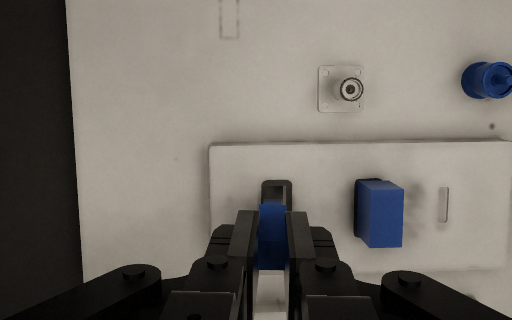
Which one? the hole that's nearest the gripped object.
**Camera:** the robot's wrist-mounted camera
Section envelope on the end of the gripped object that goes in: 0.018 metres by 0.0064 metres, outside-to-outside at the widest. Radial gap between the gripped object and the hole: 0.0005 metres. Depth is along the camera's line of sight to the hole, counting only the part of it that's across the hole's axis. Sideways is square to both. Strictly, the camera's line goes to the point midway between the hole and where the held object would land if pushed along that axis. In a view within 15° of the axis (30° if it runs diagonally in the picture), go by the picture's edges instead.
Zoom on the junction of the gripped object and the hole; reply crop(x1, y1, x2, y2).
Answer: crop(210, 160, 320, 270)
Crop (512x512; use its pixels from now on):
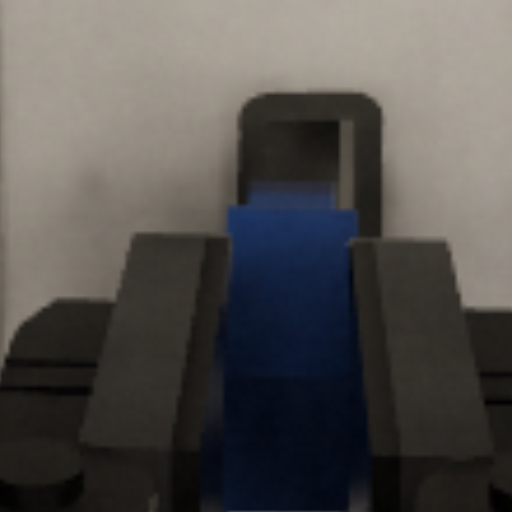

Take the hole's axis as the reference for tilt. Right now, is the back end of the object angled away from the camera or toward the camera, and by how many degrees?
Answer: Away from the camera, 3 degrees

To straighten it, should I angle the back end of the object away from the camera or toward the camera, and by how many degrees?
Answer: Toward the camera, 3 degrees

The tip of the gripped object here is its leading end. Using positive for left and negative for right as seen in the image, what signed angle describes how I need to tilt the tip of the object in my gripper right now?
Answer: 8°

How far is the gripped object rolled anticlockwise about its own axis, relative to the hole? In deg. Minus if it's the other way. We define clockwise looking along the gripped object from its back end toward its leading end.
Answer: -1

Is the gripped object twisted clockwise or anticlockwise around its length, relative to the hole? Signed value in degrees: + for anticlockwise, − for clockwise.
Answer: -1

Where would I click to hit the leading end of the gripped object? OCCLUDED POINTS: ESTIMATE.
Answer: [289, 291]

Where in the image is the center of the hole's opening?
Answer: [310, 236]

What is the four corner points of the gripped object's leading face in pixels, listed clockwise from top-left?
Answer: [249, 180], [333, 181], [329, 400], [246, 398]

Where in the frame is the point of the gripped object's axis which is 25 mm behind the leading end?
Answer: [287, 433]

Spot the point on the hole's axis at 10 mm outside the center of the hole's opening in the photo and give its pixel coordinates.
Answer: [324, 269]

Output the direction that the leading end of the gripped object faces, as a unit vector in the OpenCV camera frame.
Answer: [0.04, -0.25, 0.97]

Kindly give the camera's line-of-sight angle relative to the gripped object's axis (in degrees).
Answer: 22°

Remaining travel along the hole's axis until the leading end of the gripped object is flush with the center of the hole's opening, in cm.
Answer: 0.96 cm

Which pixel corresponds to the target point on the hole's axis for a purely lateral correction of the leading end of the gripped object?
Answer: [324, 267]

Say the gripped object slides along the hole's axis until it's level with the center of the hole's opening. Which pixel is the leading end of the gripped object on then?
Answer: [277, 259]
